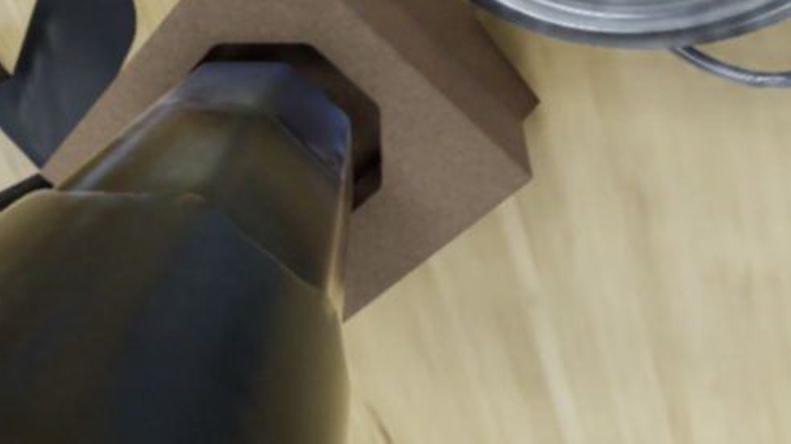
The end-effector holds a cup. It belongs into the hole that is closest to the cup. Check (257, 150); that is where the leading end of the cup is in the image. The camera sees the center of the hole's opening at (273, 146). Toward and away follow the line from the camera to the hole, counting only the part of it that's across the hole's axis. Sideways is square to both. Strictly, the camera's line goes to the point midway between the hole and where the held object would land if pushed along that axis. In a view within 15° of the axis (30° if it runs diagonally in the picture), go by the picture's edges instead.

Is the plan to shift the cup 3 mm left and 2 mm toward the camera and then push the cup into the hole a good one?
No. That move goes the wrong way. Shift the cup 3 mm right and 2 mm toward the camera. Then push it straight in.
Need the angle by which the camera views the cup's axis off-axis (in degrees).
30.8 degrees
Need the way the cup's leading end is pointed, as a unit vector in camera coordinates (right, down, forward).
[0.13, -0.46, 0.88]
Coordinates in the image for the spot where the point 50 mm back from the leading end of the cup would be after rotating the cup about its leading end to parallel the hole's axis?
(201, 265)
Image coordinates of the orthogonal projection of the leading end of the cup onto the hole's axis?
(271, 148)
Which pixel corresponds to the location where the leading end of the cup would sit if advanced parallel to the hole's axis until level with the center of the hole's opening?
(258, 147)
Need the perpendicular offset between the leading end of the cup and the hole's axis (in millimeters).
4 mm
